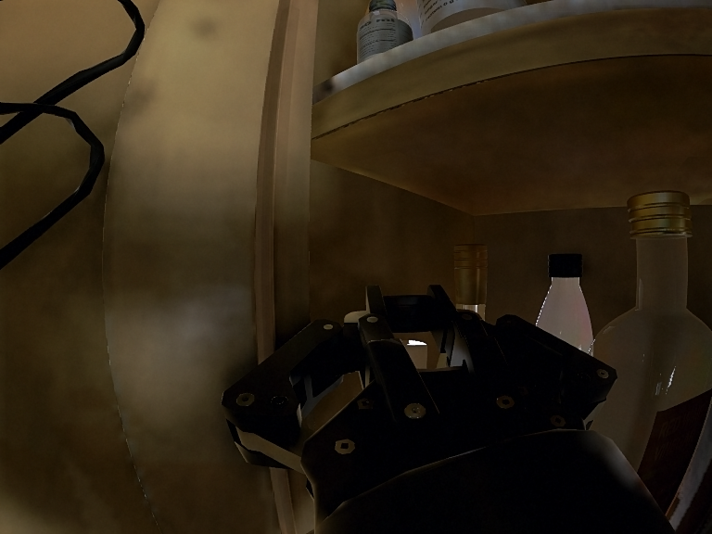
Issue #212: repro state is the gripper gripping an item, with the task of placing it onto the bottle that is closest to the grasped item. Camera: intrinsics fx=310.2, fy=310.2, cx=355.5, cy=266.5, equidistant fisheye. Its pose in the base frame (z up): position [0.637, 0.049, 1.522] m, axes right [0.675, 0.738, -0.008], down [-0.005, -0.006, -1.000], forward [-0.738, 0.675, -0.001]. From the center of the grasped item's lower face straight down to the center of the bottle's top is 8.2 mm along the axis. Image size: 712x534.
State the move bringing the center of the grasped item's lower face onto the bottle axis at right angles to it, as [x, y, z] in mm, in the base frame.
[-0.2, -0.2, 0.0]

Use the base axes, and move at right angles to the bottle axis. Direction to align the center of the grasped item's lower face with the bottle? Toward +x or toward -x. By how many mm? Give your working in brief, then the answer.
Move to the right ≈ -0.3 mm, along [0.78, 0.62, 0.00]
Move further from the camera ≈ 0.0 mm, along [-0.62, 0.78, 0.00]
x: -0.3 × 0.78 + 0.0 × -0.62 = -0.2 mm
Answer: -x, 0.2 mm

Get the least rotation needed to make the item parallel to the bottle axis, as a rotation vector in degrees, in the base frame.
[6, 6, 0]

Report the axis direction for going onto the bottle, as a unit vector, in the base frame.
[0.00, 0.00, -1.00]

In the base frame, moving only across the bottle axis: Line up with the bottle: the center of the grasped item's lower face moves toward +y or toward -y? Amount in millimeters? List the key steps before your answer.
Move to the right ≈ -0.3 mm, along [0.78, 0.62, 0.00]
Move further from the camera ≈ 0.0 mm, along [-0.62, 0.78, 0.00]
y: -0.3 × 0.62 + 0.0 × 0.78 = -0.2 mm
Answer: -y, 0.2 mm

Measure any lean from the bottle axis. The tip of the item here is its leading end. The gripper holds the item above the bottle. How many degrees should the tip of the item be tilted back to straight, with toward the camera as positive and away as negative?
-8°

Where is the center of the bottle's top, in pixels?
(404, 345)

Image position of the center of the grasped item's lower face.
(405, 331)

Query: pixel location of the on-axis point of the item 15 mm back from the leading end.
(405, 303)

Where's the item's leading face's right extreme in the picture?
(432, 330)

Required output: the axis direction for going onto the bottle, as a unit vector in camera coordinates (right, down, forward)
[0.01, 1.00, 0.00]

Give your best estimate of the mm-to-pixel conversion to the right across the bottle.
1.8

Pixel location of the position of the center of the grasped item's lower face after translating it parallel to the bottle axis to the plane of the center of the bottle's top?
(405, 345)

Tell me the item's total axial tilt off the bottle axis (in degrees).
8°

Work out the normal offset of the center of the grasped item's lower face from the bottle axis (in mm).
0.3 mm
